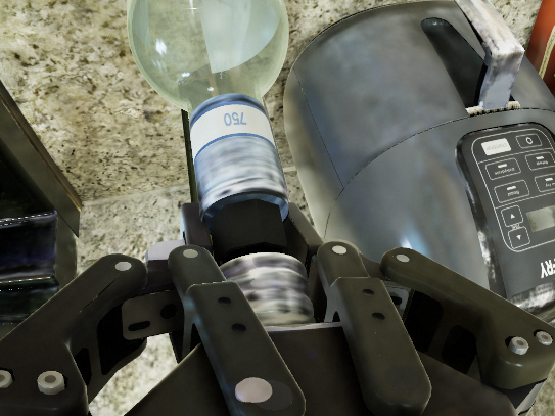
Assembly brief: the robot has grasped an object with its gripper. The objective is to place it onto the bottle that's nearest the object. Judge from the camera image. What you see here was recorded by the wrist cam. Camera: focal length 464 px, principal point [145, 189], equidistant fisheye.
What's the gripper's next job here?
Tilt the object's rear end 6 degrees away from the camera, pivoting on its leading end. Then guide it straight on.
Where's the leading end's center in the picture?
[257, 277]
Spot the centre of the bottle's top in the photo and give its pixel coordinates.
[252, 260]
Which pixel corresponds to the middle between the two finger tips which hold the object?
[237, 225]
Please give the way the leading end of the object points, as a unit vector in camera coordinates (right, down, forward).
[0.02, -0.77, 0.64]
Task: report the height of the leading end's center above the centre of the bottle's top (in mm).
6.6 mm
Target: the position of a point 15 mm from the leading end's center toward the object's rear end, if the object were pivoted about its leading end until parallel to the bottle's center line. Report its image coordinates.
[264, 325]
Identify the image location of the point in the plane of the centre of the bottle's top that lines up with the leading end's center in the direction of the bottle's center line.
[254, 258]
